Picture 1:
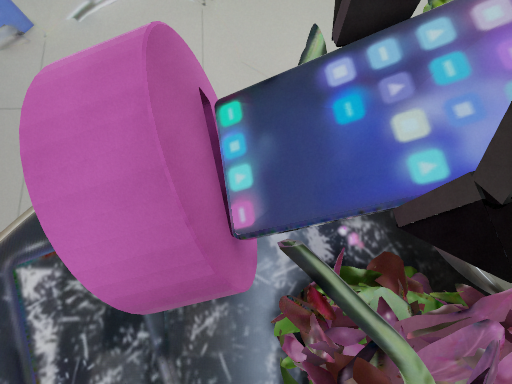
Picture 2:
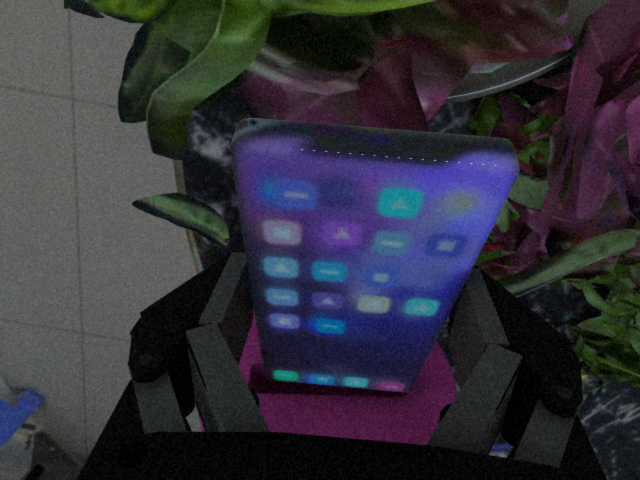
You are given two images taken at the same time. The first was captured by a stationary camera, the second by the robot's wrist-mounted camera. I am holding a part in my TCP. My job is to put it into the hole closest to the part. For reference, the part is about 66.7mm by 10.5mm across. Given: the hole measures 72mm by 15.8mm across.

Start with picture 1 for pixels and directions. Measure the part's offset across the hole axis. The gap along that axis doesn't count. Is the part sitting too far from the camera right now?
No
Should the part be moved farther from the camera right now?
Yes
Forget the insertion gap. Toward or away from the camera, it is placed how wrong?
Too much toward the camera
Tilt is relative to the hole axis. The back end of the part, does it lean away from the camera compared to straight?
No
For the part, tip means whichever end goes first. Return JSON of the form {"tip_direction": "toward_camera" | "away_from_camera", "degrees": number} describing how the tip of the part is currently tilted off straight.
{"tip_direction": "away_from_camera", "degrees": 12}
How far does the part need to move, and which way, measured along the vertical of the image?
4 mm toward the top
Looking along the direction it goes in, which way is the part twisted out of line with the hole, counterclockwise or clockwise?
It's twisted 2° clockwise out of line.
